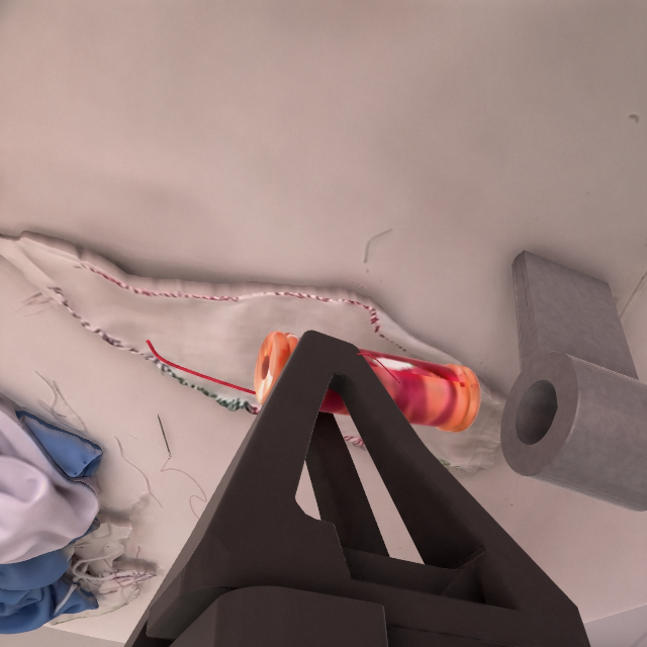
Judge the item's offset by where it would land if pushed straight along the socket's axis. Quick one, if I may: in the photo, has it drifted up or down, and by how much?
Down, 4 mm
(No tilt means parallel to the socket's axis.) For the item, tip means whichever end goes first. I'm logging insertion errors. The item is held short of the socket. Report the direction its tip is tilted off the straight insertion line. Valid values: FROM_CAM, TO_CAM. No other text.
FROM_CAM
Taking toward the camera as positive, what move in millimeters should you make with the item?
-5 mm
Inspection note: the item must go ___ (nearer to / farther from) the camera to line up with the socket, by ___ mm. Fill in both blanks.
Farther from, 5 mm
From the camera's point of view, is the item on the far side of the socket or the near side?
The near side
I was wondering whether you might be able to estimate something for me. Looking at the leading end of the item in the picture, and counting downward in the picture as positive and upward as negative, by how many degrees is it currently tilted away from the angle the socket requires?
-8°
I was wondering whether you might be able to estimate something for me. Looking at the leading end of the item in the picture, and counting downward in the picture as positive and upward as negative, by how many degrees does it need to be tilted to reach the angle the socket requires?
+8°
